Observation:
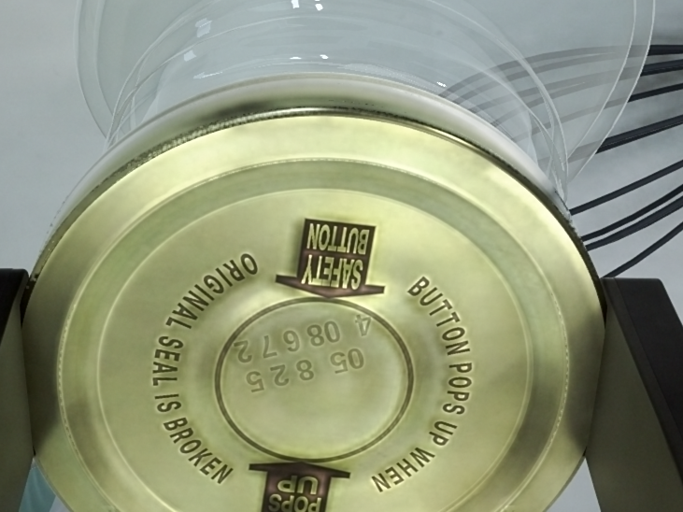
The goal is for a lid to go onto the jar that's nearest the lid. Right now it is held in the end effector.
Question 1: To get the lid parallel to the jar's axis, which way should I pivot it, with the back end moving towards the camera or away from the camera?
away

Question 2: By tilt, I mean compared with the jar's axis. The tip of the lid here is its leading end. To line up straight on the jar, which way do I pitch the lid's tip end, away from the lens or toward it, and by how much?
Toward the lens, 19.1°

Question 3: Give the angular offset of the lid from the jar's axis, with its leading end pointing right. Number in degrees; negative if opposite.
-5.2

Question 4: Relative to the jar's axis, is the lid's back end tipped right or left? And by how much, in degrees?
5.2° right

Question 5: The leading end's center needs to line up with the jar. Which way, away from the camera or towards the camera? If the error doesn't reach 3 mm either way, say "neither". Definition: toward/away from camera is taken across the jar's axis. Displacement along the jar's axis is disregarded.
neither
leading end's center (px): x=315, y=333
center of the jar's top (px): x=327, y=245
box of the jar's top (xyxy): [92, 57, 564, 387]
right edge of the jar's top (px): x=561, y=275
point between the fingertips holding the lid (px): x=316, y=308
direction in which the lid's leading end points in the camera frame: [-0.06, -0.40, 0.91]
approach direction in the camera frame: [0.07, -0.67, 0.74]
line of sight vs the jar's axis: 47.1°
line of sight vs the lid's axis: 32.8°
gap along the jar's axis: 13.8 mm
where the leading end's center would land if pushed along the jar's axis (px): x=327, y=247
